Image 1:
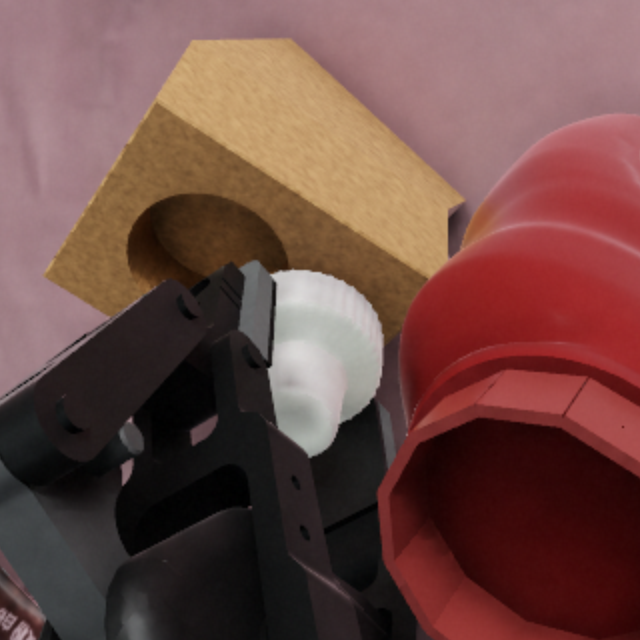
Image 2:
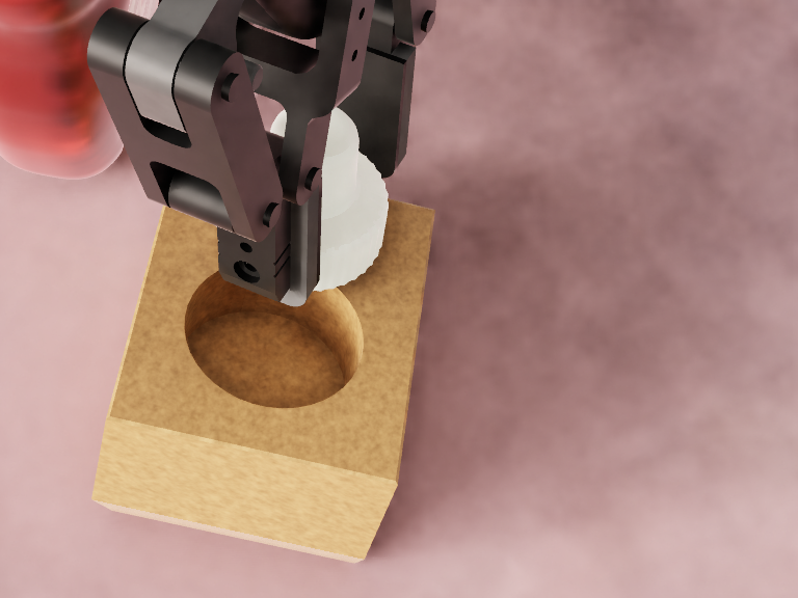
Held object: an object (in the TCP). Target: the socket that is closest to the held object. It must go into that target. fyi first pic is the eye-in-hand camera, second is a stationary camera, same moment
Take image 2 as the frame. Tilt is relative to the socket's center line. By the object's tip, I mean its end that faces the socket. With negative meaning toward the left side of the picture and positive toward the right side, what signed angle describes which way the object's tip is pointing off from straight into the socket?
+5°
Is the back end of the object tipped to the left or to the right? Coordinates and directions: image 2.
left
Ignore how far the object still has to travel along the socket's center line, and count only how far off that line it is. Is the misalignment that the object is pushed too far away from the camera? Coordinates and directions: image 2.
Yes
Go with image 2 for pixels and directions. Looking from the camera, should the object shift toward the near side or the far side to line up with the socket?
Near side
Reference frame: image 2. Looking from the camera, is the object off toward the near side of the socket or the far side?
Far side
